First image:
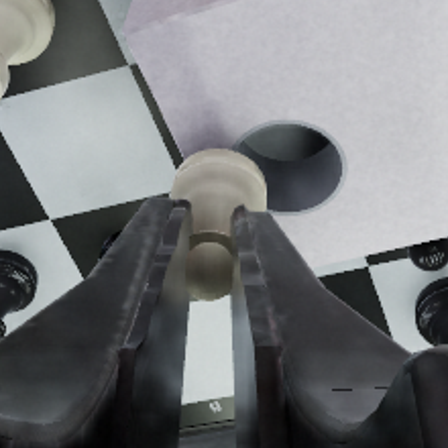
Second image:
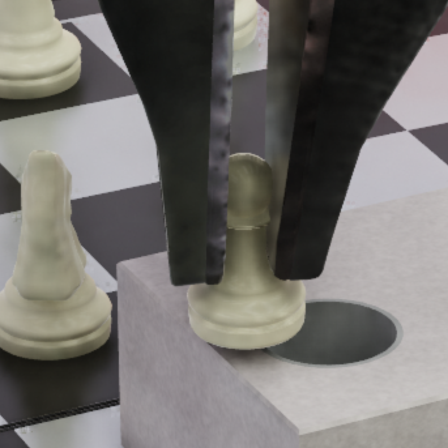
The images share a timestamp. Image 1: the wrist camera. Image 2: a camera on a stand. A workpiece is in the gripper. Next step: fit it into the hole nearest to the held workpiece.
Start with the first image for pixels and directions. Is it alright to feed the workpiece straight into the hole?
Not yet. Move the workpiece 11 mm to the right and 2 mm nearer to the camera. Then guide it straight in.
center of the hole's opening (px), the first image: (286, 169)
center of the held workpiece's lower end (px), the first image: (220, 184)
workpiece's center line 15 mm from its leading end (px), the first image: (212, 245)
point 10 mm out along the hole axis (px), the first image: (286, 207)
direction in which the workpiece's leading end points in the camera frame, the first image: [0.07, -0.55, 0.83]
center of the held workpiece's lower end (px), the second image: (247, 322)
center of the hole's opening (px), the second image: (328, 332)
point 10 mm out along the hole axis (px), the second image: (327, 266)
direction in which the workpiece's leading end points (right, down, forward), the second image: [0.00, 0.88, 0.47]
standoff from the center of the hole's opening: 3 mm
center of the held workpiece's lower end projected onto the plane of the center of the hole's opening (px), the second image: (247, 342)
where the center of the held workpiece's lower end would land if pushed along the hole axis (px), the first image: (221, 173)

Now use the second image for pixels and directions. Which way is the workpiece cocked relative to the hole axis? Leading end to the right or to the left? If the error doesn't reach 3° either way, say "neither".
neither
